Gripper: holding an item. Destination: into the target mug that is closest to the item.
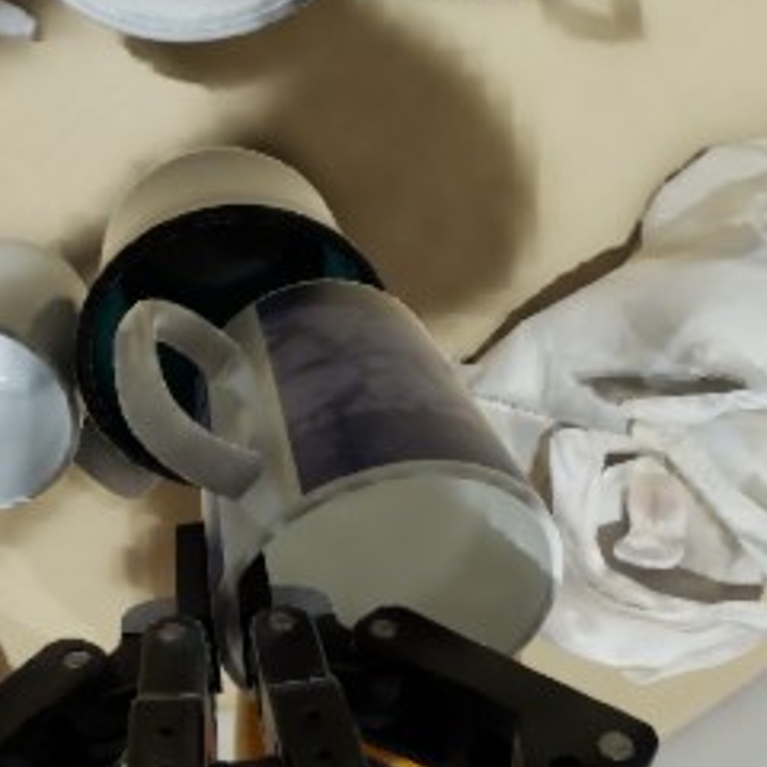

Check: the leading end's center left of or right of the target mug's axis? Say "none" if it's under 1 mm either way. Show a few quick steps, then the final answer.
Leading end at (318, 394), target mug at (238, 363)
Gap along the axis ≈ 16.7 mm
Pushed straight in, it lands at (310, 367)
Its miss has a component of 69.3 px right
Scale that way ≈ 3.16 px/mm
Offset = 69.3 / 3.16 = 21.9 mm
Final answer: right
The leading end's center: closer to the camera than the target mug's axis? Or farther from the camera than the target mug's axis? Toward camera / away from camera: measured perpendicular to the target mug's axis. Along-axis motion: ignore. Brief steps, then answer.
Leading end at (318, 394), target mug at (238, 363)
Gap along the axis ≈ 16.7 mm
Pushed straight in, it lands at (310, 367)
Its miss has a component of 20.4 px farther from the camera
Scale that way ≈ 2.75 px/mm
Offset = 20.4 / 2.75 = 7.4 mm
Final answer: farther
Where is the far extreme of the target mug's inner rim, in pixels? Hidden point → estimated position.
(268, 480)
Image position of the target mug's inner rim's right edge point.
(384, 329)
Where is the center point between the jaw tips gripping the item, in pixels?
(220, 553)
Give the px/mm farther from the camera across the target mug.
2.8
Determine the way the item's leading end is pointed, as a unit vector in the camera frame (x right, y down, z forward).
[-0.11, -0.47, 0.88]
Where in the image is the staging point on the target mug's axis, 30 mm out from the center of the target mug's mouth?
(246, 414)
